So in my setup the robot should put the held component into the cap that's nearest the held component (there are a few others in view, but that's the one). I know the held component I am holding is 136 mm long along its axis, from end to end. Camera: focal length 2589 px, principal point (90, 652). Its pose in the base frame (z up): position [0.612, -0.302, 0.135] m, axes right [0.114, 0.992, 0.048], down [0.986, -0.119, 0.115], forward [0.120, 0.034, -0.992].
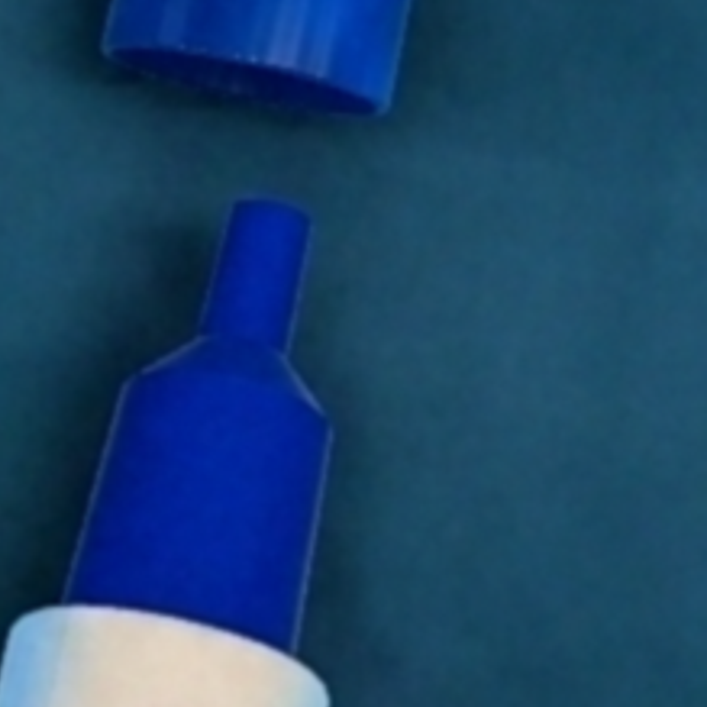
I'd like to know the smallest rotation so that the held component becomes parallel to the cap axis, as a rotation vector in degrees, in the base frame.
[6, 18, 2]
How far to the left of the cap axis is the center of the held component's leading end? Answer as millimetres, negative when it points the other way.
-2.7
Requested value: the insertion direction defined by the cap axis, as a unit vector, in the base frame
[-0.95, 0.32, 0.00]
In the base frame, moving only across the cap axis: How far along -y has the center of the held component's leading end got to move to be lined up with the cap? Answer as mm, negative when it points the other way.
2.3
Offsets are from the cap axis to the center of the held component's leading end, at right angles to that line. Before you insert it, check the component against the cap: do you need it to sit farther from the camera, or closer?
Farther
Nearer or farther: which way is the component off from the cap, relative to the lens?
Nearer
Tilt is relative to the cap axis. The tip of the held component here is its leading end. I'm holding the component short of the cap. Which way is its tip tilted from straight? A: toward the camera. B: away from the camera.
B
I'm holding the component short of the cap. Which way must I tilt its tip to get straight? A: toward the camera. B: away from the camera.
A
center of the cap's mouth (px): (243, 82)
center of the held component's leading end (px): (270, 218)
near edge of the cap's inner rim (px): (246, 64)
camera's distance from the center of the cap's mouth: 12.8 cm
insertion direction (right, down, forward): [0.21, -0.97, -0.10]
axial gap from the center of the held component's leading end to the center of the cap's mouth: 6.3 mm
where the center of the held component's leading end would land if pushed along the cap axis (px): (300, 86)
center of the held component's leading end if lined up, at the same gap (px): (215, 210)
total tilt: 20 degrees
